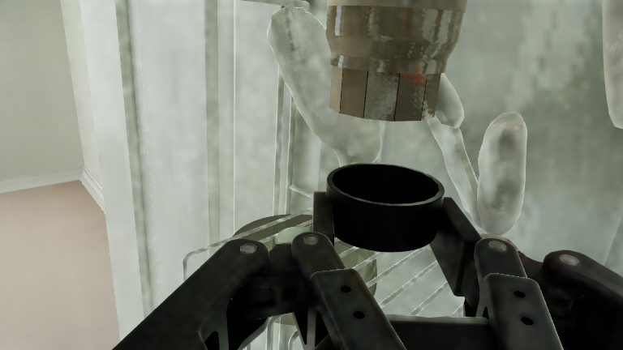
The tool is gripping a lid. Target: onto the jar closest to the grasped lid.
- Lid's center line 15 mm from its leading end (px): (380, 216)
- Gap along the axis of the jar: 26.4 mm
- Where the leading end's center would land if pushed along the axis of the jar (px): (393, 114)
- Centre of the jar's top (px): (381, 110)

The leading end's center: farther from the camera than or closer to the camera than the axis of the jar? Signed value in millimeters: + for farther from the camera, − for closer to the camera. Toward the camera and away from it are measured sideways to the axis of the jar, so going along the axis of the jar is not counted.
-5.3

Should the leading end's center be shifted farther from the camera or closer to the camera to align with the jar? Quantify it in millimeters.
Farther, 5.3 mm
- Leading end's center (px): (384, 181)
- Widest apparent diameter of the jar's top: 104 px
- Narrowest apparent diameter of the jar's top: 20 px
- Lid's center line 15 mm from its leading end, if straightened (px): (380, 216)
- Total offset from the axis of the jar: 6.9 mm
